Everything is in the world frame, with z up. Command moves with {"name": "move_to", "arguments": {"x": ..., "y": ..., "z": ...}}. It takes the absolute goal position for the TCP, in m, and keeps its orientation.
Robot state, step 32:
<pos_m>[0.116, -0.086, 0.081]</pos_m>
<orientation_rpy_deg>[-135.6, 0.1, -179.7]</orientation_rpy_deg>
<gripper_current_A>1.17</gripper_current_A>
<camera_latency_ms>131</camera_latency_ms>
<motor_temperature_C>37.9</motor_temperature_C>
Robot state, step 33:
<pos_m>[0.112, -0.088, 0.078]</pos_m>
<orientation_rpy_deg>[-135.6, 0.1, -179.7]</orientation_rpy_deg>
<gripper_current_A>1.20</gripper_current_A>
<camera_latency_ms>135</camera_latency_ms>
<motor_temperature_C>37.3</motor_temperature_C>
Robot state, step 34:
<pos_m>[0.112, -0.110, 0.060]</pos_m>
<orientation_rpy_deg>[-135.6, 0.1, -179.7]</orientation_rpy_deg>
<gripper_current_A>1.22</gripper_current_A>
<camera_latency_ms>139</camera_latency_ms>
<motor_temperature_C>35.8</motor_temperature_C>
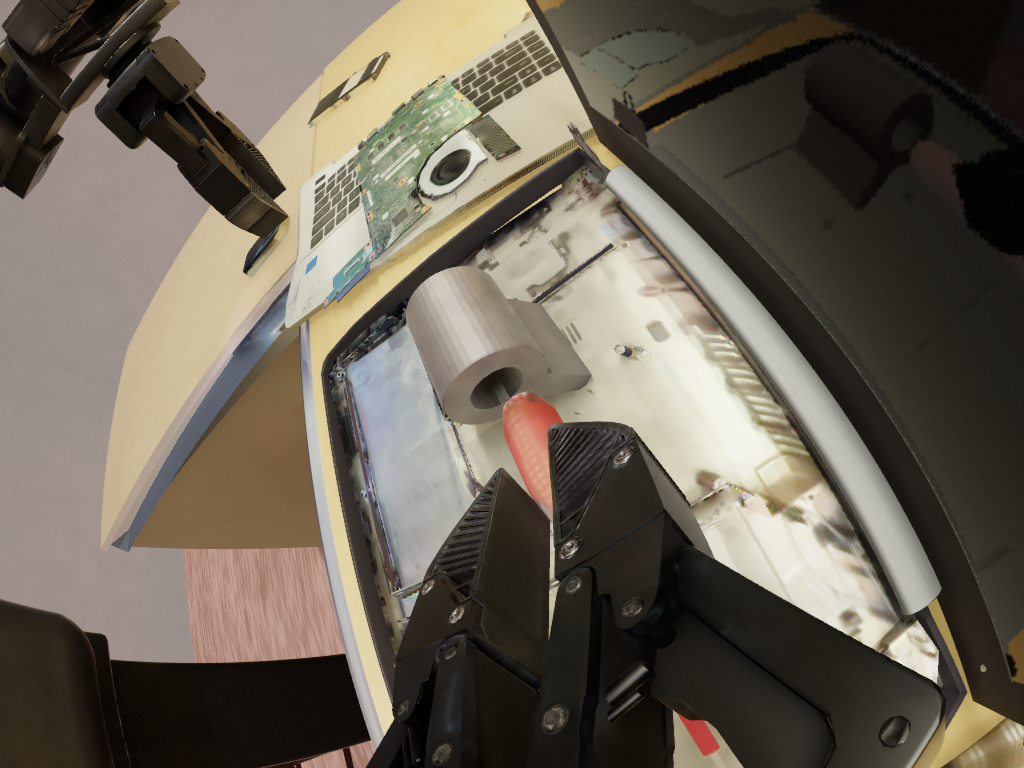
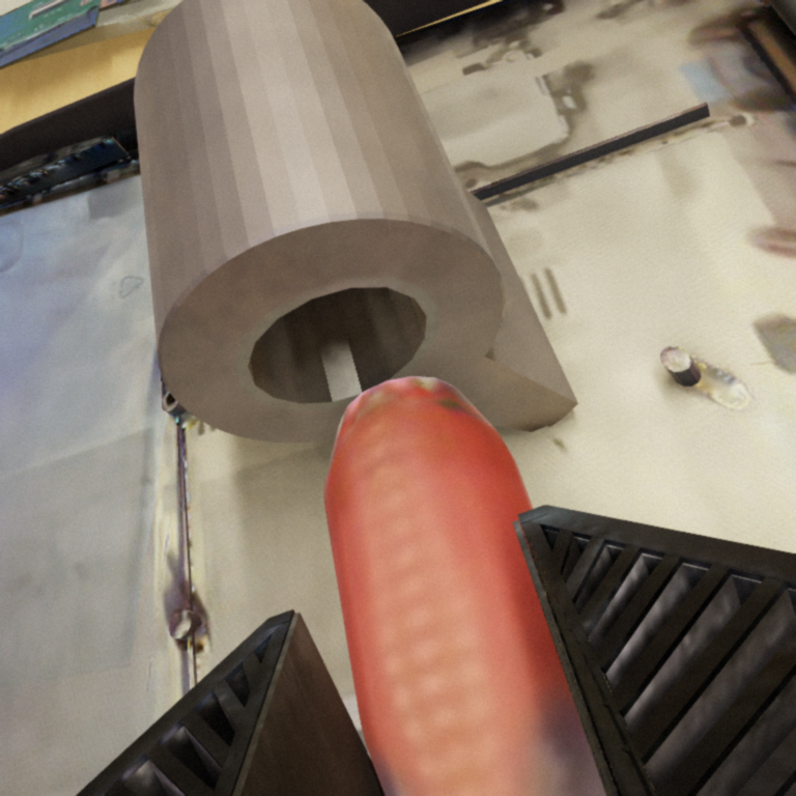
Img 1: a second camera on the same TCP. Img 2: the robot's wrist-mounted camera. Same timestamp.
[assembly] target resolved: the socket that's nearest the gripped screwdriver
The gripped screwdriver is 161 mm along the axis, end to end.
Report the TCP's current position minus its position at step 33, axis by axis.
[0.000, -0.022, -0.018]

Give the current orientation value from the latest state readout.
[-135.6, 0.1, -179.7]

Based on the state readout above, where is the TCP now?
[0.112, -0.110, 0.060]

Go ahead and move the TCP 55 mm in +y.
{"name": "move_to", "arguments": {"x": 0.112, "y": -0.055, "z": 0.060}}
